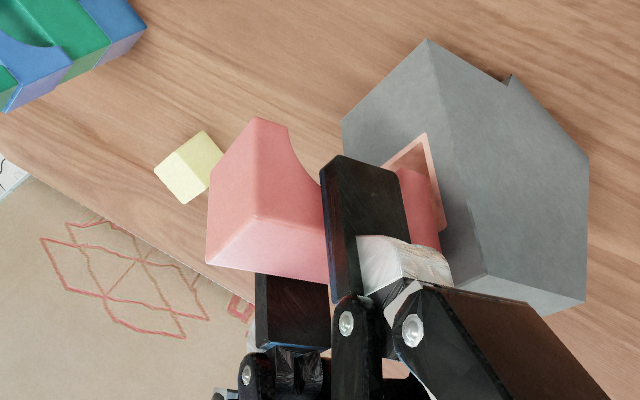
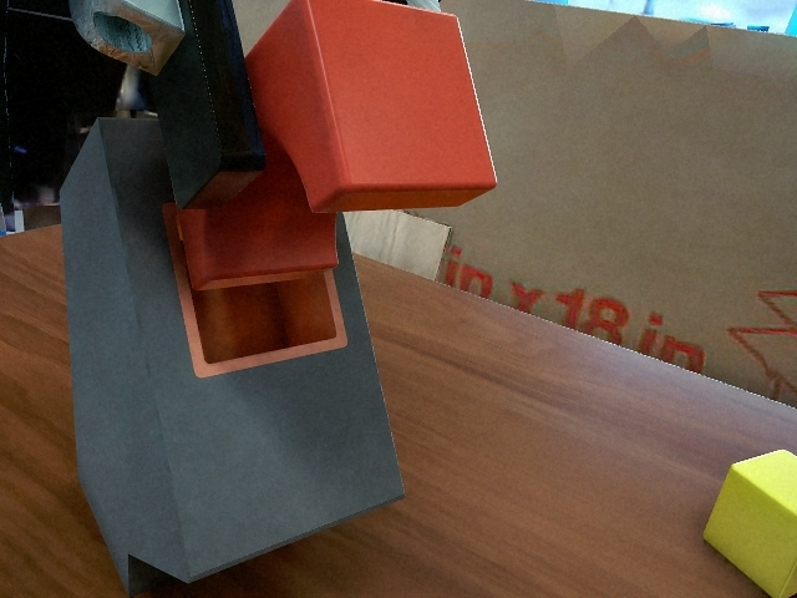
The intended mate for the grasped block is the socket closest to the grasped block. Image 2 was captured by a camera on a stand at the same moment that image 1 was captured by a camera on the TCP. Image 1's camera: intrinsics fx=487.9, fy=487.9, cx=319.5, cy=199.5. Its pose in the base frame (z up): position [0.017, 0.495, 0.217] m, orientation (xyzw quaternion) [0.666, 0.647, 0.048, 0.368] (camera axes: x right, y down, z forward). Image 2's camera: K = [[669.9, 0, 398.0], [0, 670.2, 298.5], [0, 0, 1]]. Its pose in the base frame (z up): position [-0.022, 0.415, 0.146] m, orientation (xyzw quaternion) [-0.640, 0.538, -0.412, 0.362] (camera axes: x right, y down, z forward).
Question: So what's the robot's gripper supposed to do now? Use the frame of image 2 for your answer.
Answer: Shift the grasped block 4.9 mm right and 12.4 mm down in the image. Then push it straight in.
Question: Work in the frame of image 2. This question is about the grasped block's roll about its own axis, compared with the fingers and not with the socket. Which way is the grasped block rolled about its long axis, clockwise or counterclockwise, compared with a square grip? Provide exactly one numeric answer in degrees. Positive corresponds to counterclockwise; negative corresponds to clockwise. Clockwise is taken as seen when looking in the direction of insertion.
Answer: -1
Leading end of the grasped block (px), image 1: [402, 235]
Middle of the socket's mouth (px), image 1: [396, 203]
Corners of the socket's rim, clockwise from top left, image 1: [362, 186], [421, 140], [440, 224], [372, 263]
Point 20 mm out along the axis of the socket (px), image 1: [349, 186]
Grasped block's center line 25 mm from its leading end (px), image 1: [338, 218]
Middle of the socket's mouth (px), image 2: [260, 279]
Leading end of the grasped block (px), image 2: [244, 218]
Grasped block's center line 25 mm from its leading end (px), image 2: [298, 177]
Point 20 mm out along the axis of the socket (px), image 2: [302, 257]
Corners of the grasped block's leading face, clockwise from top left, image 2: [164, 152], [291, 154], [317, 278], [191, 292]
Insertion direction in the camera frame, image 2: [-0.57, 0.18, 0.80]
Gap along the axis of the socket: 1.4 mm
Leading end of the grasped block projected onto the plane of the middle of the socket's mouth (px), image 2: [242, 220]
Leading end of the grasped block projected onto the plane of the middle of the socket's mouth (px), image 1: [405, 236]
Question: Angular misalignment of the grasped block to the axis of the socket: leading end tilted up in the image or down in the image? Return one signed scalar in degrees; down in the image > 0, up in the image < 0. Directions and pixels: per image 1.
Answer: -2
